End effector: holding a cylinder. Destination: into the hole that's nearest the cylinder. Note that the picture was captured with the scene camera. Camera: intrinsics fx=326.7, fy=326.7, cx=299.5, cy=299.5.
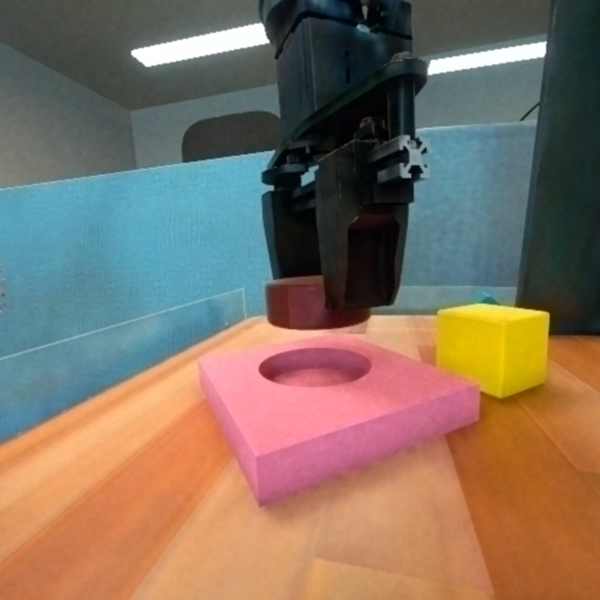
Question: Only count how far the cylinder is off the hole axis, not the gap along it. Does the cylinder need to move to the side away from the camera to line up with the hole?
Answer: No

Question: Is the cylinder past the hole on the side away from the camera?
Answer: Yes

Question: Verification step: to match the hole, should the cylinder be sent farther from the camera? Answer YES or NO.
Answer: NO

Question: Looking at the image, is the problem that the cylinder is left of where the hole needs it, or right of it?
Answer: It's right of it.

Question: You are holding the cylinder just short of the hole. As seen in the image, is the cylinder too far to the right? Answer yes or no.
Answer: Yes

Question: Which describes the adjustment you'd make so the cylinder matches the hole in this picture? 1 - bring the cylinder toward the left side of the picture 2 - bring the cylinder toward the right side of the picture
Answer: 1
